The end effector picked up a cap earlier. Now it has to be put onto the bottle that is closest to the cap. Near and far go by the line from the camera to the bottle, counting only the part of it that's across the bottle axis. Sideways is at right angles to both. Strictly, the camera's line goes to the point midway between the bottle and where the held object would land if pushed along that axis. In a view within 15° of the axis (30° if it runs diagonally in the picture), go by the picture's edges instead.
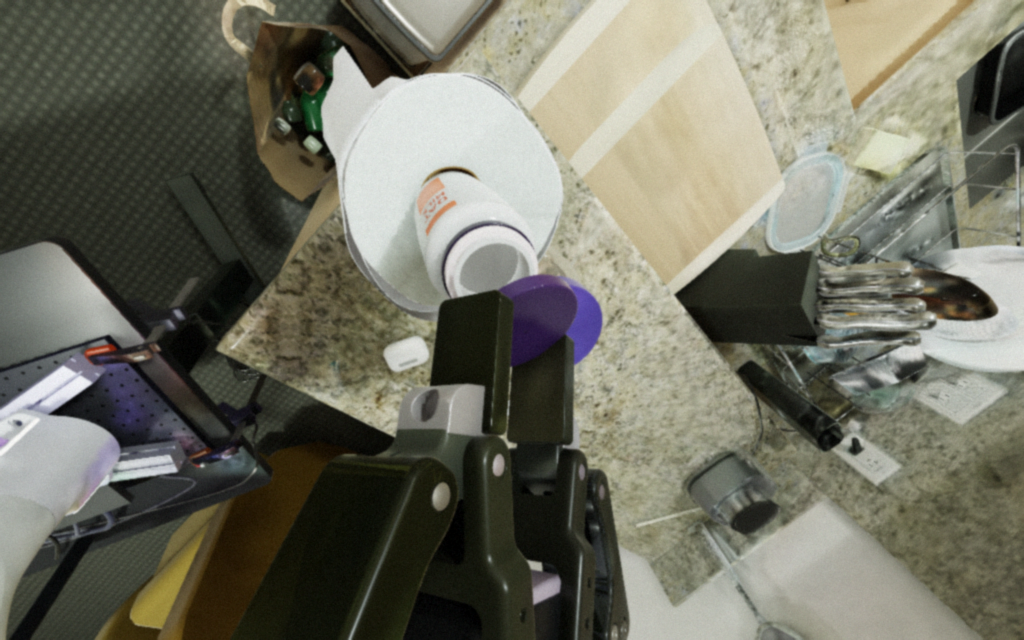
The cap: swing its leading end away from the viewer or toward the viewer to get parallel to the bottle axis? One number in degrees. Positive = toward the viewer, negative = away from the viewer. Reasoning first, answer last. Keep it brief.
Leading end at x=519, y=319
10 mm back along its center line: x=533, y=342
If it were straight, that would be at x=529, y=335
The difference has a component of 9.8 px away from the viewer
At about 2.62 px/mm, that's 9.8 / 2.62 = 3.7 mm
Its back end leans asin(3.7 / 10) = 22° that way, so its leading end points toward the viewer
Final answer: -22

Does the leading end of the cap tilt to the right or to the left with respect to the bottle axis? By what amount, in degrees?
1 degree left

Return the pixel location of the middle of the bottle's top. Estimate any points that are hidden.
x=495, y=278

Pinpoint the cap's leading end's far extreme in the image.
x=534, y=345

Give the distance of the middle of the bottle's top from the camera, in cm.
16.1 cm

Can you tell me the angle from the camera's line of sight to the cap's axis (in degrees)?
56

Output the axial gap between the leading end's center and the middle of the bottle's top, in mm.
32.7

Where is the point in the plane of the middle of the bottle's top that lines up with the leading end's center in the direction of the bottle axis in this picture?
x=495, y=278

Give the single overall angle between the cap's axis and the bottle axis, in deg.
22
